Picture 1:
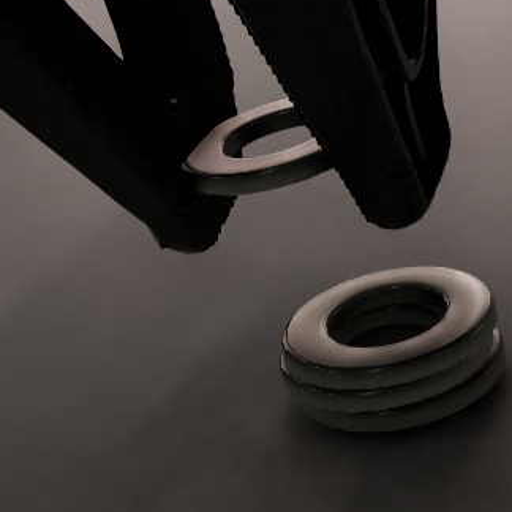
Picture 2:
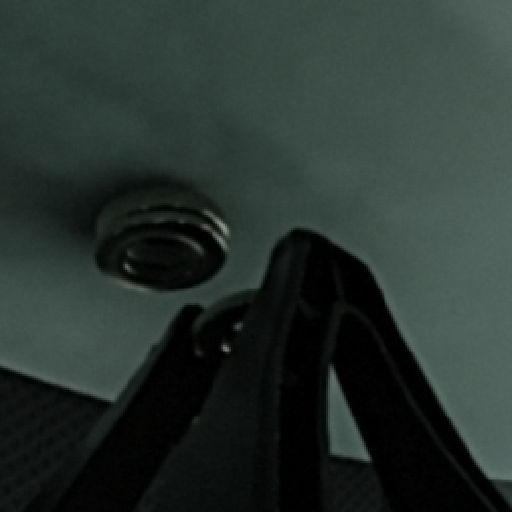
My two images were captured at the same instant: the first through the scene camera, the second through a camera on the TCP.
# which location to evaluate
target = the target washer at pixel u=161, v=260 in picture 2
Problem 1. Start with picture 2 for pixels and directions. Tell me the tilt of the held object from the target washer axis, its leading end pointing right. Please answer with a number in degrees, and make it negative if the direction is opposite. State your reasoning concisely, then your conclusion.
Leading end at [262, 326]
10 mm back along its center line: [272, 389]
If it were straight, that would be at [271, 391]
The difference has a component of 1.6 px right
At about 7.78 px/mm, that's 1.6 / 7.78 = 0.2 mm
Its rear end leans asin(0.2 / 10) = 1° that way, so its leading end points left
So: -1

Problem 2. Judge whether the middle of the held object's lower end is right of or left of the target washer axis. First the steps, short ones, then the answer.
Leading end at [262, 326], target washer at [161, 260]
Gap along the axis ≈ 13.2 mm
Pushed straight on, it lands at [252, 248]
Its miss has a component of 91.6 px right
Scale that way ≈ 6.87 px/mm
Offset = 91.6 / 6.87 = 13.3 mm
So: Right

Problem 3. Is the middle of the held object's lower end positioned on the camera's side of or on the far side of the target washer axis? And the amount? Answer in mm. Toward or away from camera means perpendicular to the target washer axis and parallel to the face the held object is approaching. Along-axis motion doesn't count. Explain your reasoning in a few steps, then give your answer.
Picture 2: leading end at [262, 326], target washer at [161, 260]
Picture 1: leading end at [283, 149], target washer at [385, 313]
Let g be the gap along the axis, d the offset away from picture 2's camera, and s the offset to the right in picture 2
s ≈ 13.3 mm
In picture 2 it looks 10.0 mm out along the axis: 0.83 g + 0.55 d - 0.04 s = 10.0
In picture 1 it looks -5.9 mm across the axis (right is positive): 0.93 d - 0.37 s = -5.9
Solving: g = 13.4 mm, d = -1.1 mm
So: Camera's side, 1.1 mm

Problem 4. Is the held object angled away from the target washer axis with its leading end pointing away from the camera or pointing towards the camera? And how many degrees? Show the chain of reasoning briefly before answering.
If it were straight, the held object would be seen about 62° from end-on
It's seen about 59° from end-on
Its rear end leans 62 - 59 = 3° towards the camera, so its leading end points away from the camera
So: Away, 3°

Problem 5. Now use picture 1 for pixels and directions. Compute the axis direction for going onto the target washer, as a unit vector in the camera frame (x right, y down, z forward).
[0.22, 0.91, 0.35]

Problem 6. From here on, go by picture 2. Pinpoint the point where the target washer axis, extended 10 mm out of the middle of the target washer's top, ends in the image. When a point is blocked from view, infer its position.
[164, 318]

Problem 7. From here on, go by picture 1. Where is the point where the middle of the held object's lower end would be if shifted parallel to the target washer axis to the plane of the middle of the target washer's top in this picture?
[314, 273]
